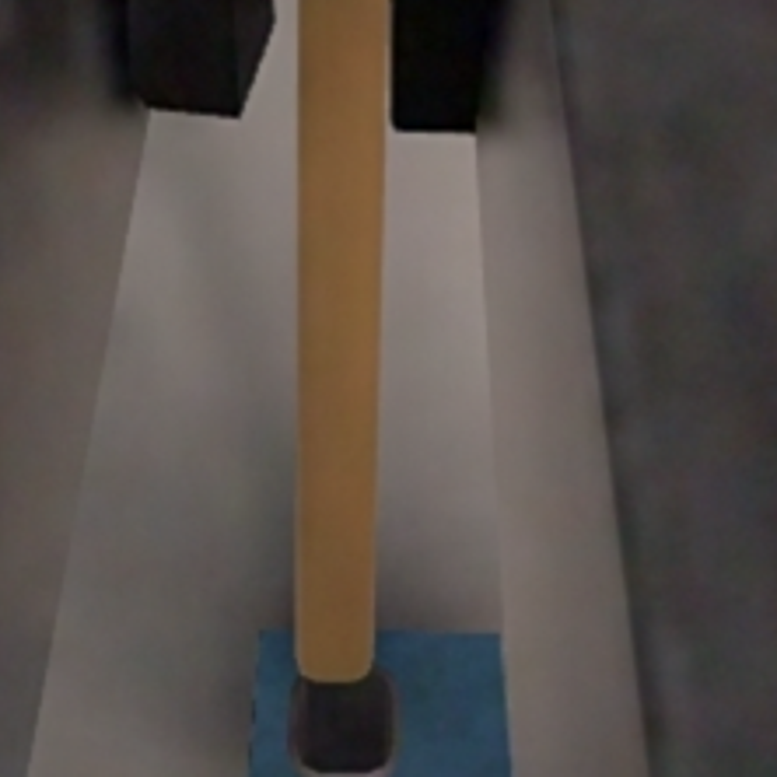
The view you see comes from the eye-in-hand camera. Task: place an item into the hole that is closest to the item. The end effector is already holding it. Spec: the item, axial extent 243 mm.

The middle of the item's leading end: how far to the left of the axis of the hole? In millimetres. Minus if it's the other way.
1.0
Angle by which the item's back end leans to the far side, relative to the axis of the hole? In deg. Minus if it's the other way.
-9
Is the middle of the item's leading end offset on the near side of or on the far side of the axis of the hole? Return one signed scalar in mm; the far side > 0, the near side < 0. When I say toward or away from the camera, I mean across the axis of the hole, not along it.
0.5
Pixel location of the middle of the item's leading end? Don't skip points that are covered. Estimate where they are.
[334, 644]
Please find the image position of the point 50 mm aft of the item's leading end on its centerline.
[340, 212]
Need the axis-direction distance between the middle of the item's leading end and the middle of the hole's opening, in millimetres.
7.5 mm
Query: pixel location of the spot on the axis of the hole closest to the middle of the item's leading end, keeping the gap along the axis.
[345, 649]
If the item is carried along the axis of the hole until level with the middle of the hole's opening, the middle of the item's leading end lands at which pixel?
[334, 714]
